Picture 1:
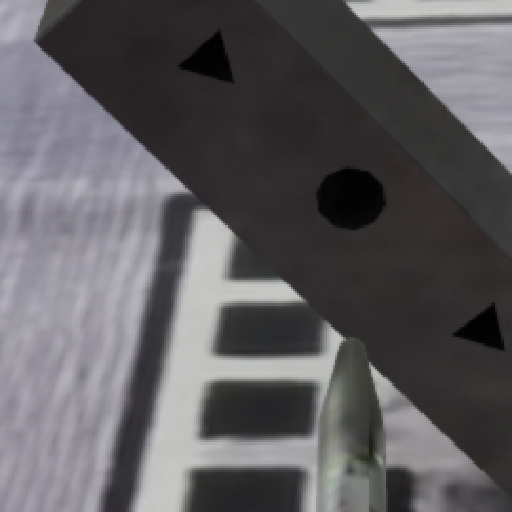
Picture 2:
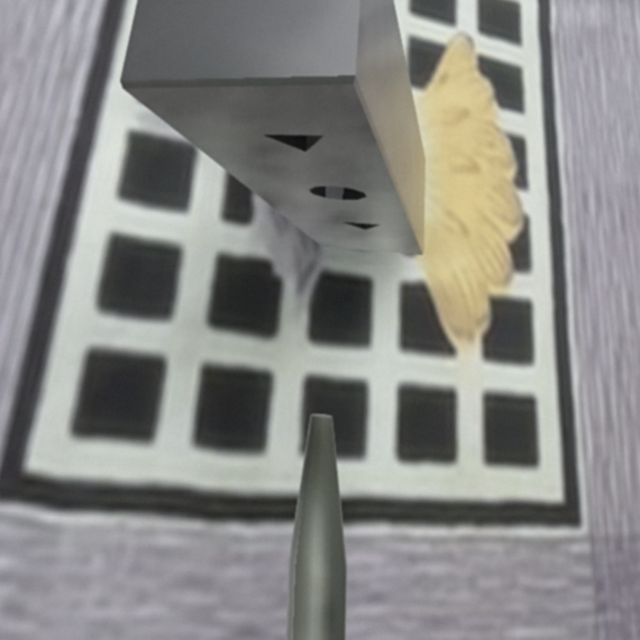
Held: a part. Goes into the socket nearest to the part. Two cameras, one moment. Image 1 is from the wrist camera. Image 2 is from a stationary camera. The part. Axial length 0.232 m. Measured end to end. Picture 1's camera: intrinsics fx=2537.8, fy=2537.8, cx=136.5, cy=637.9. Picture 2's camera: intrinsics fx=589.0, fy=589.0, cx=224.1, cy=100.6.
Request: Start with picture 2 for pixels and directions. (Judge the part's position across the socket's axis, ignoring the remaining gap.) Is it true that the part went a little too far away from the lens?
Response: Yes
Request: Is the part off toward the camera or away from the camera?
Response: away from the camera
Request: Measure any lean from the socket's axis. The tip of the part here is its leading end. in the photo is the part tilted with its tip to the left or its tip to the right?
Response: left
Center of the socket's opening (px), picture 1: (350, 198)
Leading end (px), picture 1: (352, 348)
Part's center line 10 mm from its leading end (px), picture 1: (350, 402)
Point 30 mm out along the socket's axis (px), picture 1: (333, 344)
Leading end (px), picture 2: (321, 415)
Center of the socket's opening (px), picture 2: (337, 193)
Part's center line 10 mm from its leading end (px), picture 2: (318, 514)
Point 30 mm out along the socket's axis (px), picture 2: (319, 457)
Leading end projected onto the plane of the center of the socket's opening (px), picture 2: (336, 198)
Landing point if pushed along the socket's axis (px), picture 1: (365, 221)
